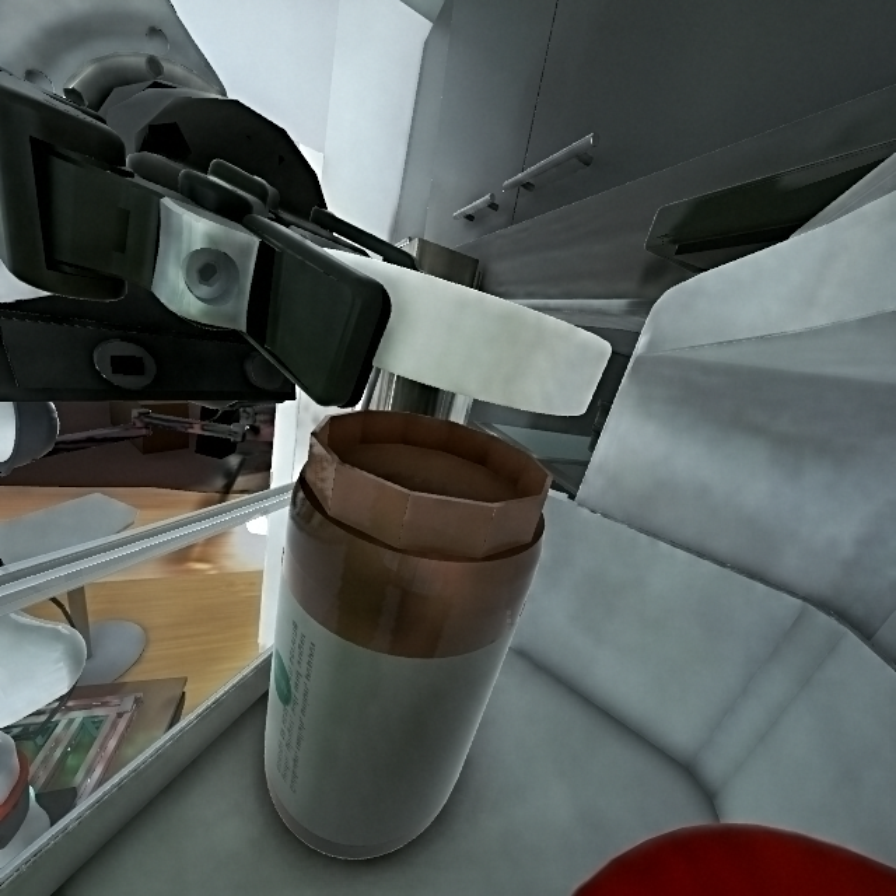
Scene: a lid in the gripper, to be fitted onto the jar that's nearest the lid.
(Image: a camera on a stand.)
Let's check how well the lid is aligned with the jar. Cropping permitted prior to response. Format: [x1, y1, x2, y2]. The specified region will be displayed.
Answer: [110, 190, 640, 720]
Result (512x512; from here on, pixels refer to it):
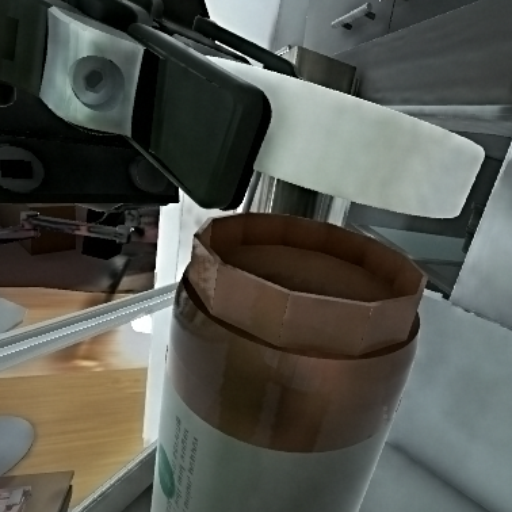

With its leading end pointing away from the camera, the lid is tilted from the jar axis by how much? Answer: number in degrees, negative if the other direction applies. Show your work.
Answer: If it were straight, the lid would be seen about 86° from end-on
It's seen about 83° from end-on
Its tail end leans 86 - 83 = 3° closer to the camera, so its leading end points farther from the camera
So: 3

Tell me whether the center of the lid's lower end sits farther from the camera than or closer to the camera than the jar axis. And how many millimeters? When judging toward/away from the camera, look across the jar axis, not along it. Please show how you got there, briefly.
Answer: Leading end at [326, 166], jar at [316, 246]
Gap along the axis ≈ 22.7 mm
Pushed straight on, it lands at [308, 243]
Its miss has a component of 1.3 px farther from the camera
Scale that way ≈ 1.02 px/mm
Offset = 1.3 / 1.02 = 1.3 mm
So: 1.3 mm farther

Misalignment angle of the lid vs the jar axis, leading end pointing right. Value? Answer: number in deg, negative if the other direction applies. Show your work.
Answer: Leading end at [326, 166]
10 mm back along its center line: [337, 130]
If it were straight, that would be at [335, 129]
The difference has a component of 2.2 px right
At about 3.75 px/mm, that's 2.2 / 3.75 = 0.6 mm
Its tail end leans asin(0.6 / 10) = 3° that way, so its leading end points left
So: -3

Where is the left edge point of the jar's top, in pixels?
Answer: [203, 219]

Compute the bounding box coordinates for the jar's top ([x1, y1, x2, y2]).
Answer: [195, 211, 426, 304]

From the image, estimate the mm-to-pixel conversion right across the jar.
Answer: 3.4

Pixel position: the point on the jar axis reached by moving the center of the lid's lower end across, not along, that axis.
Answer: [334, 169]
